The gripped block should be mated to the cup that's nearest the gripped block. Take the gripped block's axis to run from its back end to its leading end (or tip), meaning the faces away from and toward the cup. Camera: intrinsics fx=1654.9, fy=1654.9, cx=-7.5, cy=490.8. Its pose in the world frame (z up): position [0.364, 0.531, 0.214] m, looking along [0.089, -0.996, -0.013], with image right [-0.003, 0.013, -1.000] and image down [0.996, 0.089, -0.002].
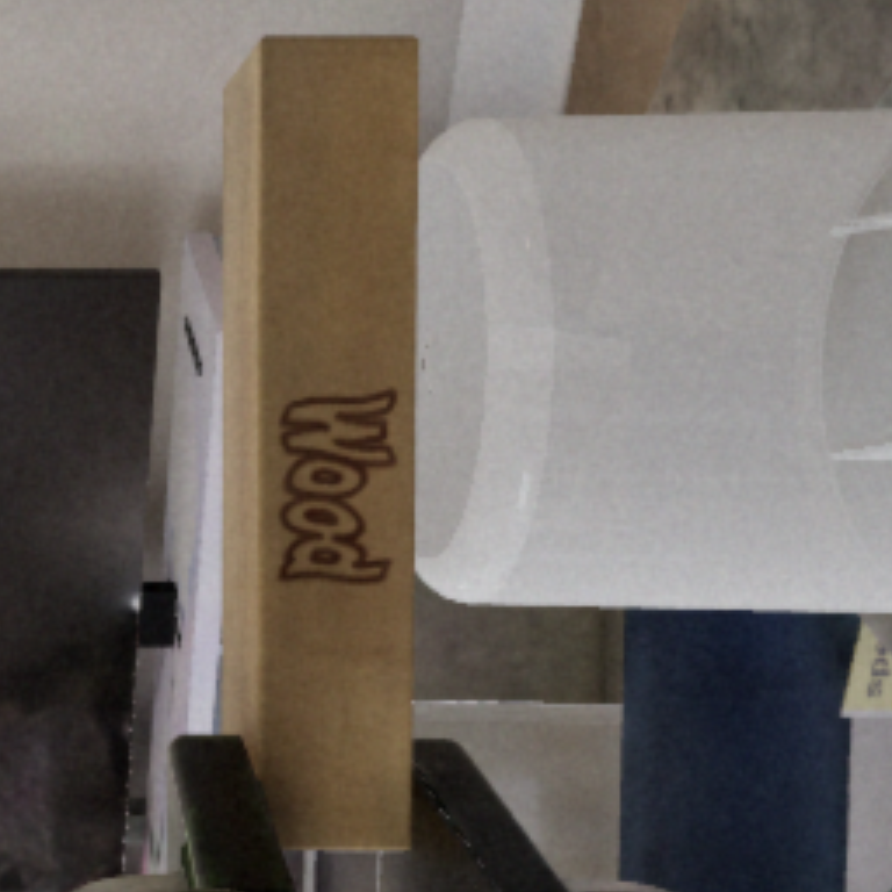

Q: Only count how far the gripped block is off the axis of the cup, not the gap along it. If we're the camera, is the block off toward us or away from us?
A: away from us
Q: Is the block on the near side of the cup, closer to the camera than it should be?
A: No
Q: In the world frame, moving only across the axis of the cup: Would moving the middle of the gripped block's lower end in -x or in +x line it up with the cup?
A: -x
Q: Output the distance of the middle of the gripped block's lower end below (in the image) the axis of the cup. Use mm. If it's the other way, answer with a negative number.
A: 7.9
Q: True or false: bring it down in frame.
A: False
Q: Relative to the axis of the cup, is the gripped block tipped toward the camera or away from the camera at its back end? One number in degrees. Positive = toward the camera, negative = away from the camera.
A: -1
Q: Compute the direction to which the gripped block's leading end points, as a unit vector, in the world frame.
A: [-0.01, 0.01, -1.00]
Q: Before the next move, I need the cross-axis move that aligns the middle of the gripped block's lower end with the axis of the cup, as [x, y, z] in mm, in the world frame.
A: [-8.2, 8.8, 0.0]
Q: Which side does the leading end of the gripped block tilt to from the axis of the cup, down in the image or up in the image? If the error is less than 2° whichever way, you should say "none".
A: none
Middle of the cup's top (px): (425, 362)
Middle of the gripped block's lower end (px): (385, 445)
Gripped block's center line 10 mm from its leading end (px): (283, 445)
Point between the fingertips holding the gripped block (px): (308, 828)
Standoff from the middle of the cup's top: 1.4 mm
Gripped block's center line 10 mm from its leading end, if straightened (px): (283, 444)
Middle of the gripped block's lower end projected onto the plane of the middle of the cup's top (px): (399, 445)
